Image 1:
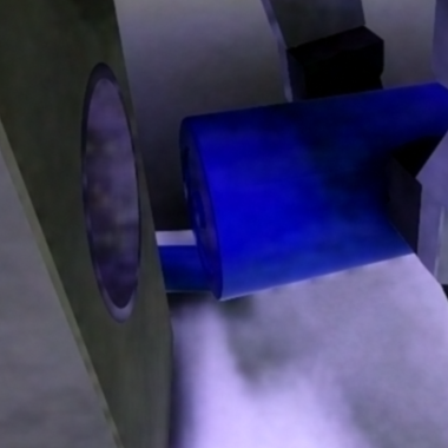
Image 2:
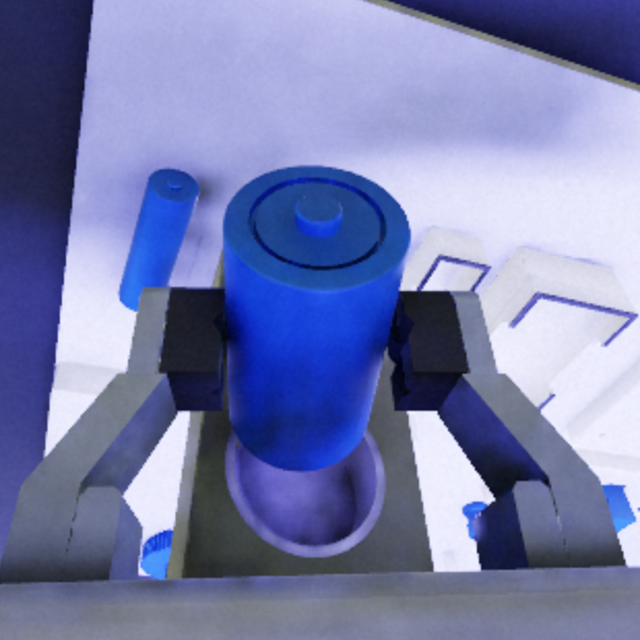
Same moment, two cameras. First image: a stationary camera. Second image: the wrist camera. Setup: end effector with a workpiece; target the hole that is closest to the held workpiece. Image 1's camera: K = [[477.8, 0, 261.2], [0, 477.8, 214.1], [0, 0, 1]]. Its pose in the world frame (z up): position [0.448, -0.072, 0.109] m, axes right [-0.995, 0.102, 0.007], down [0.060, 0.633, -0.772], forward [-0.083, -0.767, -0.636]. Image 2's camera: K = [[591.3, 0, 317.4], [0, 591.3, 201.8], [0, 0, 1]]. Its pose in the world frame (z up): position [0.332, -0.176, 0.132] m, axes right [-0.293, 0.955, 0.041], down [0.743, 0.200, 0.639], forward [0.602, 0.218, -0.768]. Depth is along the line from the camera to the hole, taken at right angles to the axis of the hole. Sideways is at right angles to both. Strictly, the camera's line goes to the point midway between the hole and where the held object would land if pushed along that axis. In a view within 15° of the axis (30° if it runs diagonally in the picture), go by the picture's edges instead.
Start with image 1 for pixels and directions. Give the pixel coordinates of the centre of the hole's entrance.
(118, 195)
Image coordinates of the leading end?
(195, 211)
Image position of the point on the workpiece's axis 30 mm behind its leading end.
(345, 182)
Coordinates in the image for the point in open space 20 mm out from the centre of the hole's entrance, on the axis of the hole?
(243, 188)
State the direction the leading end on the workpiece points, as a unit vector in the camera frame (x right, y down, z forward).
[-0.95, 0.19, -0.25]
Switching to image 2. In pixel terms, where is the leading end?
(299, 404)
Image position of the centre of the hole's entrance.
(307, 464)
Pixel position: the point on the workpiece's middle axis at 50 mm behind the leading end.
(315, 251)
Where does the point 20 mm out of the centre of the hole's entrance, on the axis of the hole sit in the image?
(333, 421)
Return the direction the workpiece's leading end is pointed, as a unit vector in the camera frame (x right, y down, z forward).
[-0.08, 0.77, 0.63]
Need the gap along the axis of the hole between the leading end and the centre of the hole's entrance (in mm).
12 mm
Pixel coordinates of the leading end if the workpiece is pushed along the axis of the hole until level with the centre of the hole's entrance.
(286, 429)
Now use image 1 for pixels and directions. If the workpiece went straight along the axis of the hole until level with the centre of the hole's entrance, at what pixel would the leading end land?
(130, 215)
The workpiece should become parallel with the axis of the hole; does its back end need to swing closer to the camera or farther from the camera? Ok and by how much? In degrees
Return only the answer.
closer, 10 degrees
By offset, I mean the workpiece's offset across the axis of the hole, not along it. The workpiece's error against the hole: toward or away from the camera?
Away
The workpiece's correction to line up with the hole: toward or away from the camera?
Toward
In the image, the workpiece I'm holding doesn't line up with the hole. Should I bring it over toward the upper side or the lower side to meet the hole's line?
upper
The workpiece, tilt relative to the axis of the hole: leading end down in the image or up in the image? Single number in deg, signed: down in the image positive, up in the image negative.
7
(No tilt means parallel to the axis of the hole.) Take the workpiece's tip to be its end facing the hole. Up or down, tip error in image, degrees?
Down 7°
